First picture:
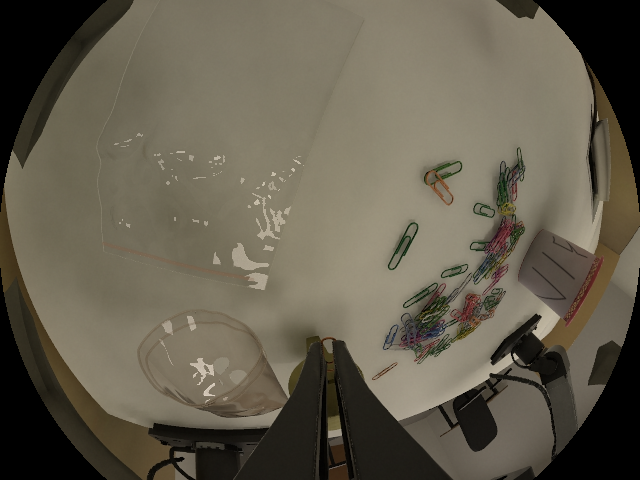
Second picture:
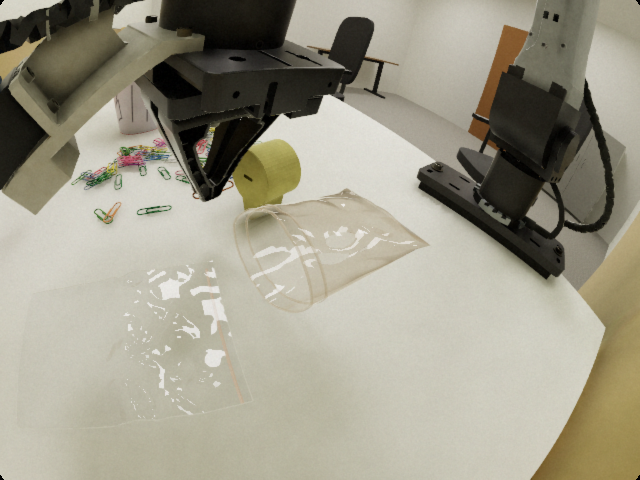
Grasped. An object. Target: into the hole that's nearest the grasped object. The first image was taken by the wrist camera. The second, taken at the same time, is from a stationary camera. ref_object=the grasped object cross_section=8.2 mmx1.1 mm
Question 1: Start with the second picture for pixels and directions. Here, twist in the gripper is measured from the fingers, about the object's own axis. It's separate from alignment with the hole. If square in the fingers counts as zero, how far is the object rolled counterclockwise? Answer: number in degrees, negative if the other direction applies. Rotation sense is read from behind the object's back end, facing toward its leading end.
1
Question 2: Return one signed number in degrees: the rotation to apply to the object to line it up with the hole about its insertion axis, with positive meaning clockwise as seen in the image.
-11
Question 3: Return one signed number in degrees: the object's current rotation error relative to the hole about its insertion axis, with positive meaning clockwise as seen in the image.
11
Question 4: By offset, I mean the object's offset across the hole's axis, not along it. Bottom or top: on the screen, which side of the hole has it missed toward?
top
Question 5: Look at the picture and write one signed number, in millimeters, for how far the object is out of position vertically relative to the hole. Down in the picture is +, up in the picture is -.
-1.1 mm
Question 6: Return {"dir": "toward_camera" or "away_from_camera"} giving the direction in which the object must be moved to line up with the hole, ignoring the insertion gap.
{"dir": "toward_camera"}
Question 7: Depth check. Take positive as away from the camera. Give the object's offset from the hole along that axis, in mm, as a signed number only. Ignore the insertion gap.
+3.2
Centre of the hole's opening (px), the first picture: (326, 382)
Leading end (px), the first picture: (330, 371)
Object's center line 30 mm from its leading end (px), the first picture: (327, 339)
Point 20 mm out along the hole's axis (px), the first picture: (323, 365)
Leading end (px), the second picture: (232, 182)
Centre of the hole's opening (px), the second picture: (248, 178)
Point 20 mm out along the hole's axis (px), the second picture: (224, 187)
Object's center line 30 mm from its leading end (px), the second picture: (195, 196)
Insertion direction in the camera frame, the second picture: [0.63, -0.44, 0.64]
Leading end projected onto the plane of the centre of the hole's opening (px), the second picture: (245, 177)
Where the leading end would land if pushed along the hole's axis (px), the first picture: (331, 379)
